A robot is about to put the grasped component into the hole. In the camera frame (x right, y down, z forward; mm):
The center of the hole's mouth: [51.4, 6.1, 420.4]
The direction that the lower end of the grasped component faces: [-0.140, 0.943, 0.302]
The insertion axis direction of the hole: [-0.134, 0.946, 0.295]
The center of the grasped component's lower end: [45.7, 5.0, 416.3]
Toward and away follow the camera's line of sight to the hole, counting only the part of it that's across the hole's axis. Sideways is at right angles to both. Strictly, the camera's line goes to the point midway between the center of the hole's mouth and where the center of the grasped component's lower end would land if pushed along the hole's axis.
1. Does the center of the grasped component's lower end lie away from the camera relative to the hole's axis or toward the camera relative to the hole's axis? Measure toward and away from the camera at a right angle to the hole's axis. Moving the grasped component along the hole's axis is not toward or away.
Toward
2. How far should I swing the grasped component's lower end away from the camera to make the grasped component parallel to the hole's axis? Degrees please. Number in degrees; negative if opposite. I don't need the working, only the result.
0
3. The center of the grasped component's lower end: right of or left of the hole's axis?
Left
